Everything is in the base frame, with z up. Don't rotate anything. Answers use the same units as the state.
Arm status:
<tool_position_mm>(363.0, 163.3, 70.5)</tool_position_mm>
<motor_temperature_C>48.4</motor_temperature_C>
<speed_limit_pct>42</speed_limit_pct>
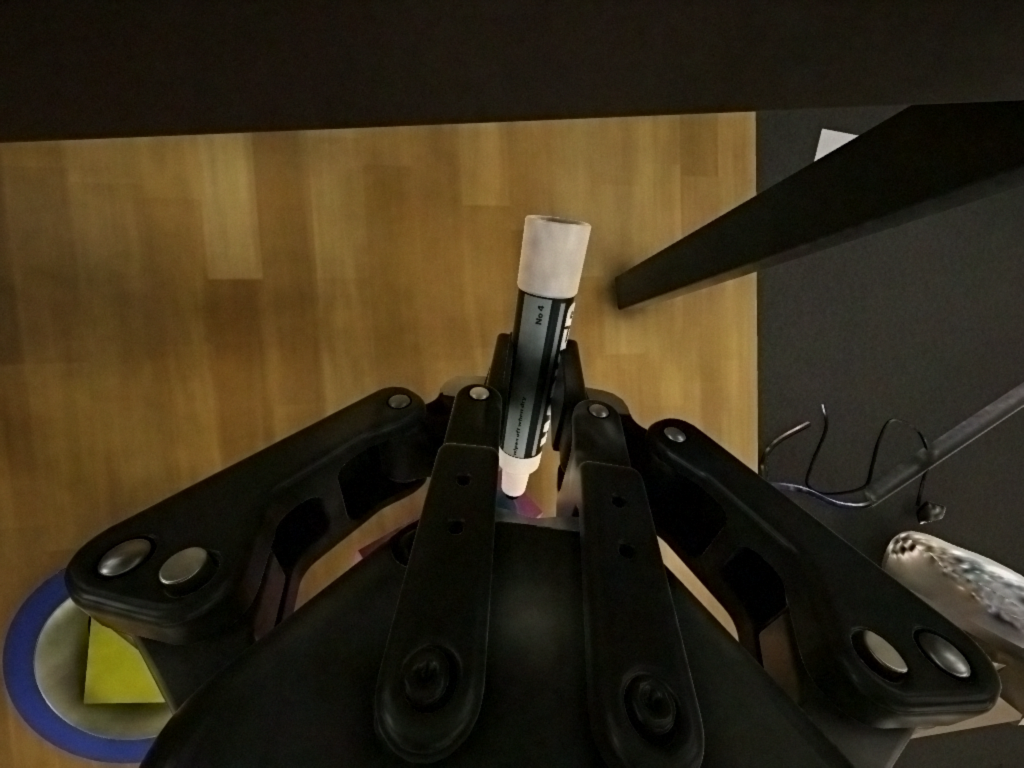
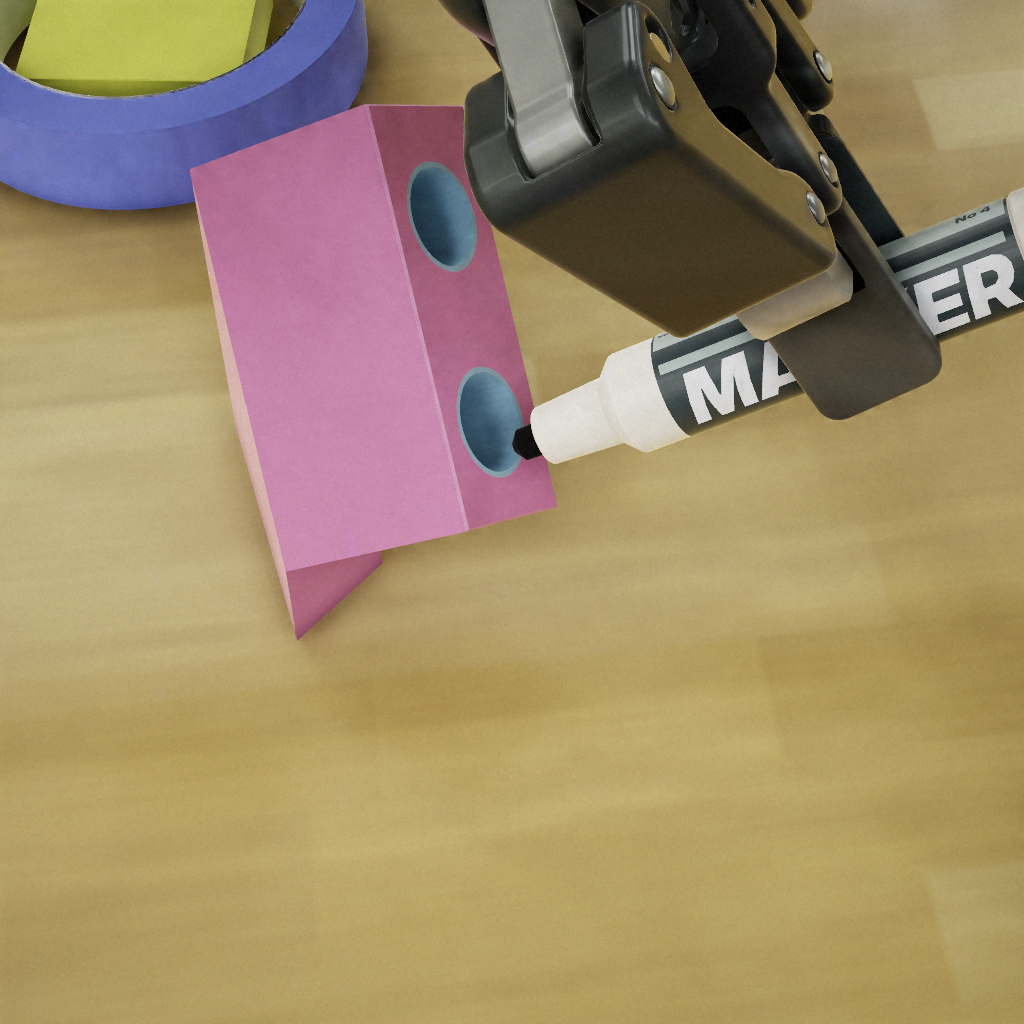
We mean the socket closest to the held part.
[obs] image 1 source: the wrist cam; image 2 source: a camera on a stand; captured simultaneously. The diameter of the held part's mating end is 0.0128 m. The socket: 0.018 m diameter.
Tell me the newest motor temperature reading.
48.4 C
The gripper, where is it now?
(363.0, 163.3, 70.5)
